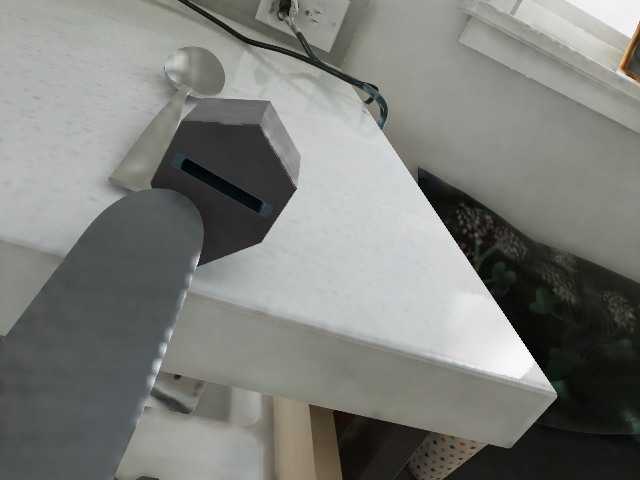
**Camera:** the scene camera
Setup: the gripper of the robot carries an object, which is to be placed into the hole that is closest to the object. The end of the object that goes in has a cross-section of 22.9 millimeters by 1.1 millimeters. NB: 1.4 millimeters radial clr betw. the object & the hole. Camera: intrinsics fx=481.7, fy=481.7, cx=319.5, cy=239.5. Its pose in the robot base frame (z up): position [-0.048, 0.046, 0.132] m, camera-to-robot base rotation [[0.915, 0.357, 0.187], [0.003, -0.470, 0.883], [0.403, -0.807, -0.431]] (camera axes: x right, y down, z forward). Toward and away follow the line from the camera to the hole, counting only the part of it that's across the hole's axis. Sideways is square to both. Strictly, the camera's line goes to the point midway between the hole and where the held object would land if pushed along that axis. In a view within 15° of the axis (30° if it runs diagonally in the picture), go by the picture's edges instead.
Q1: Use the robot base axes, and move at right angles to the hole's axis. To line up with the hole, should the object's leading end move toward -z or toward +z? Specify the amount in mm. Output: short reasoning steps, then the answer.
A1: Move to the right ≈ 10.5 mm, along [0.98, 0.00, -0.18]
Move away from the viewer ≈ -1.3 mm, along [-0.18, 0.00, -0.98]
z: 10.5 × -0.18 + -1.3 × -0.98 = -0.6 mm
Answer: -z, 0.6 mm
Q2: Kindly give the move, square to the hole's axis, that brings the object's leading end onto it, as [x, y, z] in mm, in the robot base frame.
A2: [10.5, 0.0, -0.5]
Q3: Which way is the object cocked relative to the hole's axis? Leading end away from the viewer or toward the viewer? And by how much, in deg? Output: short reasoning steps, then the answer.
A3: If it were straight, the object would be seen about 28° from end-on
It's seen about 33° from end-on
Its back end leans 33 - 28 = 5° away from the viewer, so its leading end points toward the viewer
Answer: toward, 5 degrees
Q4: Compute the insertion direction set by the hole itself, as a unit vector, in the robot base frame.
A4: [0.00, 1.00, 0.00]
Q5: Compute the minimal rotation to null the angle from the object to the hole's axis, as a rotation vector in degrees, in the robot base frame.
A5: [-6, 0, -2]
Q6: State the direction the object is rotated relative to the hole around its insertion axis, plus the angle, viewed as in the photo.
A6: counterclockwise, 14°
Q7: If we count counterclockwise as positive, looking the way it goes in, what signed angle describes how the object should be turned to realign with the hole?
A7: -14°
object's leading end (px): (172, 191)
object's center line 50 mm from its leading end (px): (91, 337)
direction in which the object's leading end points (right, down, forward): [0.01, -0.56, 0.83]
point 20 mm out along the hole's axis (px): (208, 216)
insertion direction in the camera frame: [0.00, -0.47, 0.88]
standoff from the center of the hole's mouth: 15.5 mm
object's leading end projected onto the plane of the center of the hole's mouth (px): (188, 170)
